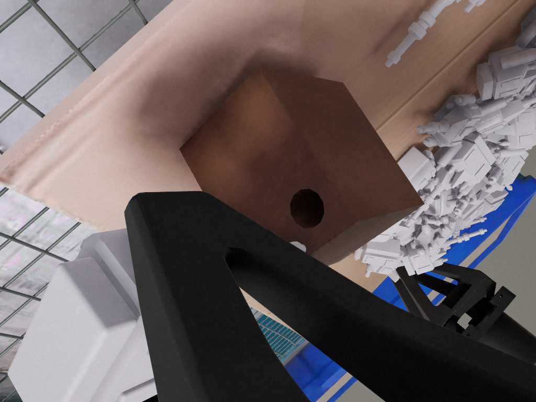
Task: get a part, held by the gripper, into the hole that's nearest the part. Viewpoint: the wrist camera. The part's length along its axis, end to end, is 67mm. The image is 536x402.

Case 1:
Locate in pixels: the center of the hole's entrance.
[306, 208]
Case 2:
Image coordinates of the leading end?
[302, 248]
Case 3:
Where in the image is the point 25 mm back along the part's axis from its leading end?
[233, 269]
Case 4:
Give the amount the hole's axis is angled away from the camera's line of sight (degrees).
32°
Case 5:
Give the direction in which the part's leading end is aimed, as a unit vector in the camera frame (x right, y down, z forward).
[0.59, -0.09, 0.80]
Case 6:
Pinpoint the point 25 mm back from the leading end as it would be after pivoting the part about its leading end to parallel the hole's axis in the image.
[235, 268]
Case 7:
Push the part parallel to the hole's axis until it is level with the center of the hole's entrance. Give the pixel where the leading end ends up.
[324, 242]
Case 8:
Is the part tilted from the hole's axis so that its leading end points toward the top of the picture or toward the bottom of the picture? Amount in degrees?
0°
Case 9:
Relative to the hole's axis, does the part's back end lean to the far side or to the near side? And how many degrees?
Far side, 1°
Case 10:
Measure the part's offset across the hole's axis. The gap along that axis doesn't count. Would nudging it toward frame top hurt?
No
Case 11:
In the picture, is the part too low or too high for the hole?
It's too low in the picture.
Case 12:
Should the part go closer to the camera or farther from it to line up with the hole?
Farther
